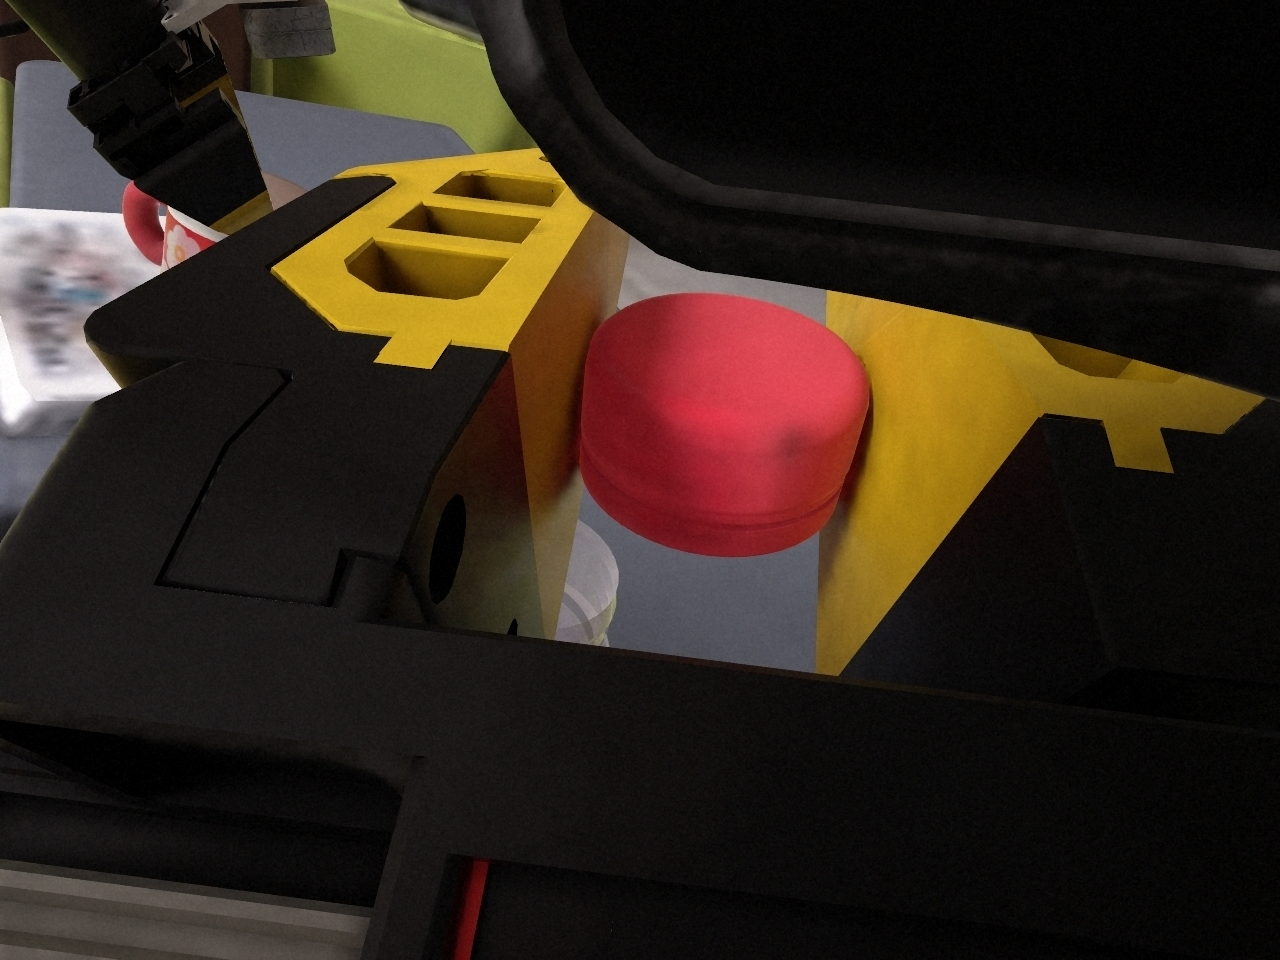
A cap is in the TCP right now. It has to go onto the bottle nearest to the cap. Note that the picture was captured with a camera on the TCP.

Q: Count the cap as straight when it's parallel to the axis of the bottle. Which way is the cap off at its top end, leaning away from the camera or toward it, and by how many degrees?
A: Toward the camera, 4°

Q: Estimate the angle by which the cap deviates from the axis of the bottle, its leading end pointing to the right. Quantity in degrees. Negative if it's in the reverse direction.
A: +11

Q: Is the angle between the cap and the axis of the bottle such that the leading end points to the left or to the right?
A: Right

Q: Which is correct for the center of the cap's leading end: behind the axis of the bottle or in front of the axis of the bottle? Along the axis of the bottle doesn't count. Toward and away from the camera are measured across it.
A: In front

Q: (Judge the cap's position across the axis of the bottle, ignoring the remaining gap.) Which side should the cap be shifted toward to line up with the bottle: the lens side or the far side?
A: the far side
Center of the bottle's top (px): (526, 574)
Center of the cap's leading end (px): (708, 470)
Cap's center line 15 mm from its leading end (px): (728, 361)
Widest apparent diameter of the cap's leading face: 261 px
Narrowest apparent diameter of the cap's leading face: 154 px
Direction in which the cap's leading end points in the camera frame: [-0.09, 0.79, 0.61]
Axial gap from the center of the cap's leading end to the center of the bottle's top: 30.9 mm
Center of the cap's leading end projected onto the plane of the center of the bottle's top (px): (636, 640)
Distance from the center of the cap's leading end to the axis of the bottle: 19.0 mm
